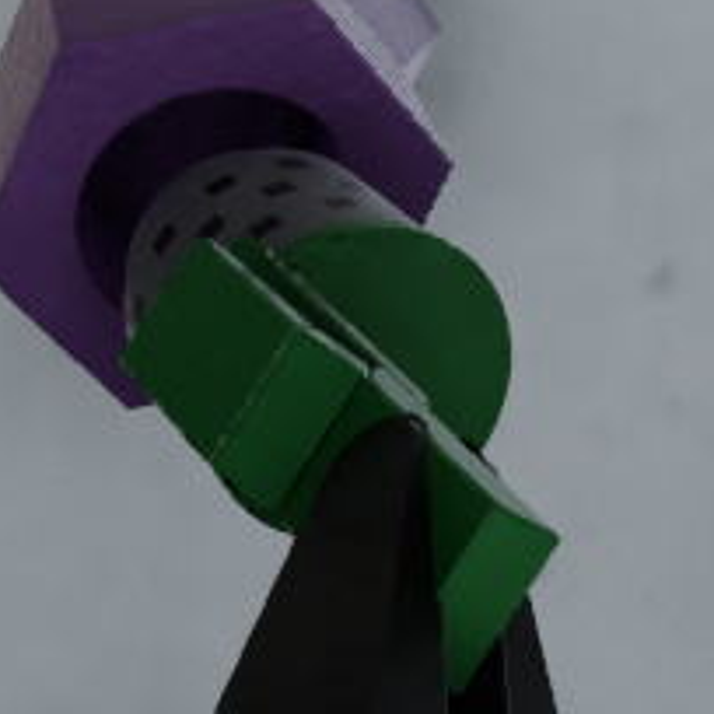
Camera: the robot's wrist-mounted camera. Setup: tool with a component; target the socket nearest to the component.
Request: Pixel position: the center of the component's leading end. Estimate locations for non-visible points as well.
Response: (237, 261)
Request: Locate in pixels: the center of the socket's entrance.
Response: (217, 215)
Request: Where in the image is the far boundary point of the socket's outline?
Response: (253, 327)
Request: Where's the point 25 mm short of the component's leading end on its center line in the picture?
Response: (350, 374)
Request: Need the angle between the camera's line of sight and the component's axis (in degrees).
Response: 29
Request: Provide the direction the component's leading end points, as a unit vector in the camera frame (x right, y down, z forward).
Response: [-0.40, -0.25, 0.88]
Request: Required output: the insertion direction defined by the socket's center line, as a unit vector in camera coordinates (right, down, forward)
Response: [-0.23, -0.43, 0.87]
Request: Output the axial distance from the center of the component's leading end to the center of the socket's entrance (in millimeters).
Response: 4.8
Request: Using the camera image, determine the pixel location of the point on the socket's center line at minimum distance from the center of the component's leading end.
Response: (226, 244)
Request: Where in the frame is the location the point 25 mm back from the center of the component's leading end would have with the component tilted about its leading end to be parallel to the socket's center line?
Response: (293, 434)
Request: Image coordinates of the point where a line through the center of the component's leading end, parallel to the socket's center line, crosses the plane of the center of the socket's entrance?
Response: (228, 232)
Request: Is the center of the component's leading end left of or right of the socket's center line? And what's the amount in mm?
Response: 0.4 mm right
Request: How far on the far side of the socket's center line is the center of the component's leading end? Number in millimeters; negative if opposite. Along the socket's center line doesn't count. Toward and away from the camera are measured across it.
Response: 2.0
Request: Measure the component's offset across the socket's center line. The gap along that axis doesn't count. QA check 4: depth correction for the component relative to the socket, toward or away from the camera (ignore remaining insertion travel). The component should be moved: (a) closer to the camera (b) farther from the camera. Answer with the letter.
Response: a
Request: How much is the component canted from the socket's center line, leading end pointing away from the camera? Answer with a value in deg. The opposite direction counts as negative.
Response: 7
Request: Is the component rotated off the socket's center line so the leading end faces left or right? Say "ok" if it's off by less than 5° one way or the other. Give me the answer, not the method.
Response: left
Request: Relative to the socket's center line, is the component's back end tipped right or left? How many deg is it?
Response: 13° right
